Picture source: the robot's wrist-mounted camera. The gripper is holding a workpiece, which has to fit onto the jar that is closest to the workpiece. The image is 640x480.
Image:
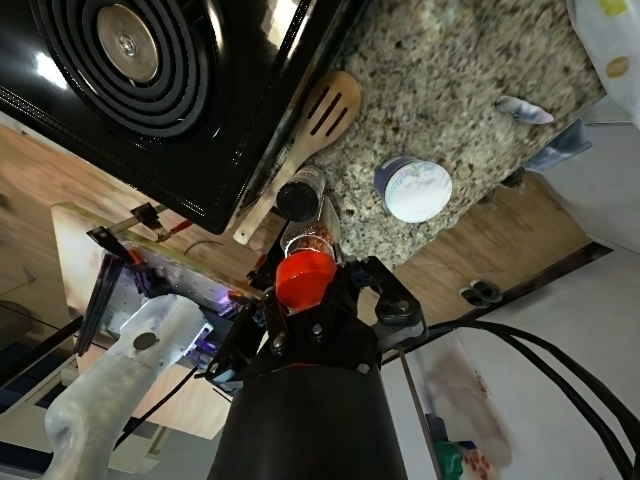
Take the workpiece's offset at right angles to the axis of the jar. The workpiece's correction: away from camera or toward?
Away from the camera.
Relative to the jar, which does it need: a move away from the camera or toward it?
away
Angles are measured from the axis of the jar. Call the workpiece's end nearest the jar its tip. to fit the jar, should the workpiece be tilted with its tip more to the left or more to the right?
right
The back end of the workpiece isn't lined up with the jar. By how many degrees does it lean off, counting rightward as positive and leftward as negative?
+15°
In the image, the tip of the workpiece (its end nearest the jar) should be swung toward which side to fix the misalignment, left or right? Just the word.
right
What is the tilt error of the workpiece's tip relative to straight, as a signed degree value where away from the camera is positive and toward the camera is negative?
-9°
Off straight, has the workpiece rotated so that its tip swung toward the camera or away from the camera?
Toward the camera
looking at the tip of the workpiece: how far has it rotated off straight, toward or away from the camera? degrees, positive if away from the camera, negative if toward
-9°
